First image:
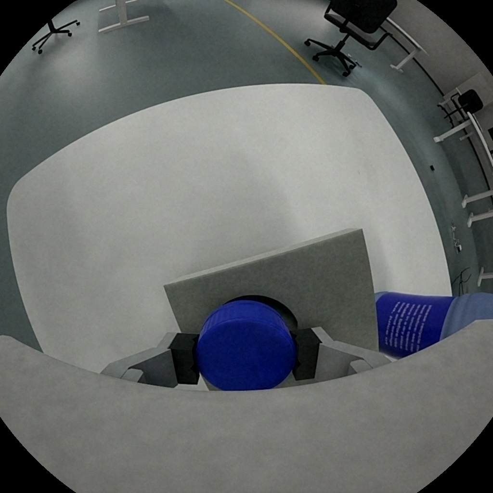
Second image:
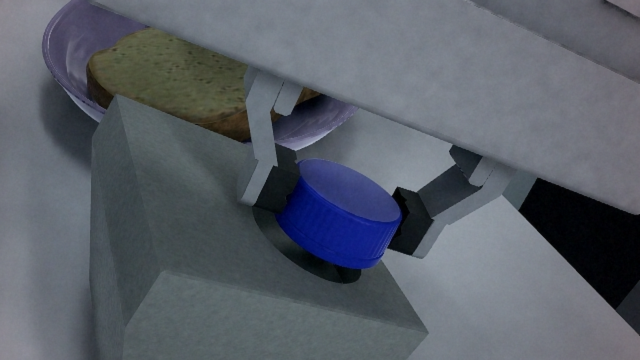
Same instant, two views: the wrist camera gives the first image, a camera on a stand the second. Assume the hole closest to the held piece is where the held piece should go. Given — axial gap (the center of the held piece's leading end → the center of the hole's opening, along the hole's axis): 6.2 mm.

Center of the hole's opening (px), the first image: [254, 337]
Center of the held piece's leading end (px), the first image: [244, 339]
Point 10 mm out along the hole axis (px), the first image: [252, 347]
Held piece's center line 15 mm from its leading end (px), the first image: [245, 358]
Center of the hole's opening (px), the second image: [308, 237]
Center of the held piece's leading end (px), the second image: [327, 231]
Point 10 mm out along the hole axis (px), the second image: [324, 215]
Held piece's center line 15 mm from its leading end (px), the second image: [347, 196]
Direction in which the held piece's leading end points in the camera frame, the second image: [-0.42, 0.82, 0.38]
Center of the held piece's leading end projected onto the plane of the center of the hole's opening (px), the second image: [317, 245]
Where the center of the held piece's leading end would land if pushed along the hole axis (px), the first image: [246, 333]

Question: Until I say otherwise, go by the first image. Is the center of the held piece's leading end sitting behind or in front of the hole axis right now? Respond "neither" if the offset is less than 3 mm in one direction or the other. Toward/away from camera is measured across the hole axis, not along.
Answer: neither

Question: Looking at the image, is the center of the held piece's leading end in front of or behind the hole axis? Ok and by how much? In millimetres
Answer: In front, 1 mm

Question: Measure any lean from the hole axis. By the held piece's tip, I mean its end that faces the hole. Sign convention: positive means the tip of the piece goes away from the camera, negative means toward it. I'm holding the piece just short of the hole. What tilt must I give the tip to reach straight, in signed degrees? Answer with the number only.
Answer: -2

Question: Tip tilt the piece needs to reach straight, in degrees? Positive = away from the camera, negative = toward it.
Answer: -2°

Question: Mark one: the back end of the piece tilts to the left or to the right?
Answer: right
